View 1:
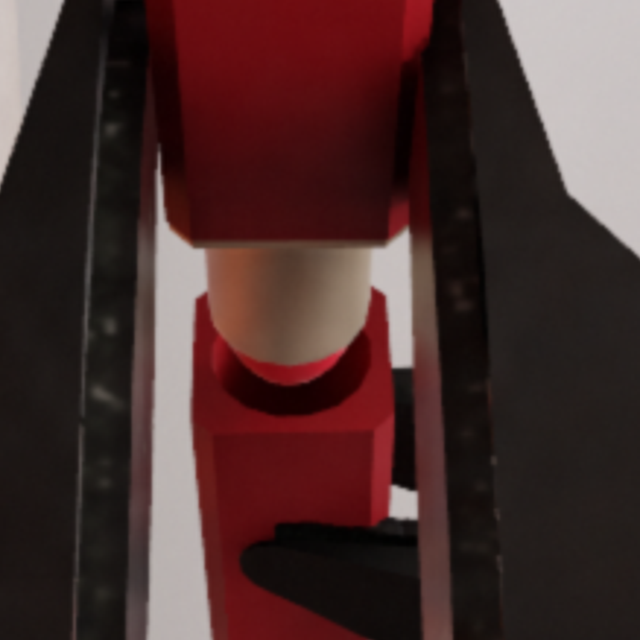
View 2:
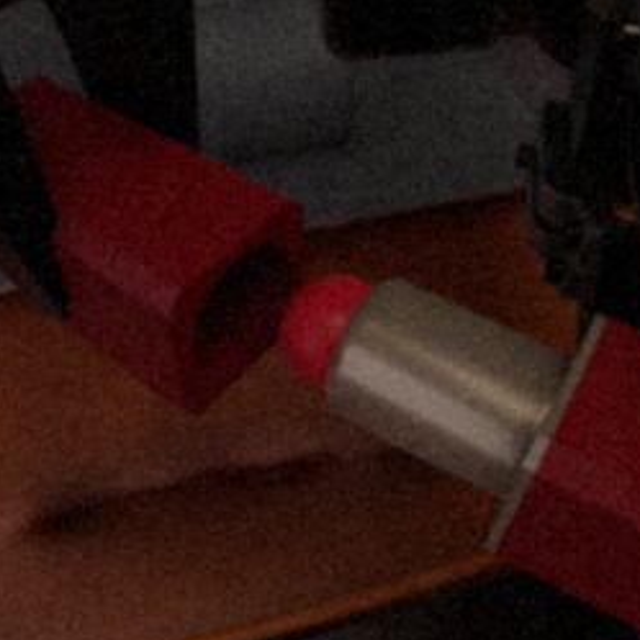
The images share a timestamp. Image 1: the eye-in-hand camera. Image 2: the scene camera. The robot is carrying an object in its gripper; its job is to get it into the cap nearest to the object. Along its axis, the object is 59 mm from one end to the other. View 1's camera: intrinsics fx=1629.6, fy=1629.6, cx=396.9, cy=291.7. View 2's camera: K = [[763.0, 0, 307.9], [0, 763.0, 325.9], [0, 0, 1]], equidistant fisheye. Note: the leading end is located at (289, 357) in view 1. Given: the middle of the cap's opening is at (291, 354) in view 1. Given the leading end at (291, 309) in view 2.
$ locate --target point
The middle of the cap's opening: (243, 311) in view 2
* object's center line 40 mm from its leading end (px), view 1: (289, 71)
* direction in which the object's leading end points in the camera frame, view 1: [-0.05, 0.62, 0.79]
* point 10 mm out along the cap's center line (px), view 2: (317, 357)
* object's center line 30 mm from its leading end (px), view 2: (546, 434)
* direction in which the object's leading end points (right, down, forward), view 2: [-0.84, -0.41, 0.35]
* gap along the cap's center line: 3.7 mm
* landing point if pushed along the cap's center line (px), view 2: (265, 293)
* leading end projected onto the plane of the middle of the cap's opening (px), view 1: (289, 380)

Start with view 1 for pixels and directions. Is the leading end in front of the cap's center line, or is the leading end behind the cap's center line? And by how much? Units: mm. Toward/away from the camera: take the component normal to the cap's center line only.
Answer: in front, 3.6 mm

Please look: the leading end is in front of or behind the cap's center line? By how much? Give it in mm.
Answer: in front, 3.6 mm

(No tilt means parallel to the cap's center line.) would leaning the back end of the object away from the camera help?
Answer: yes

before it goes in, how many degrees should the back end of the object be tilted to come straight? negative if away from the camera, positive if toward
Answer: -5°

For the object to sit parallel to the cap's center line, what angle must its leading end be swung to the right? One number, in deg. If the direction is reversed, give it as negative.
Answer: 1

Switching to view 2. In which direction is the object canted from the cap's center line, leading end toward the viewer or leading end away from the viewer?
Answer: toward

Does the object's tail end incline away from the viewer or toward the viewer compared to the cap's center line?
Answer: away
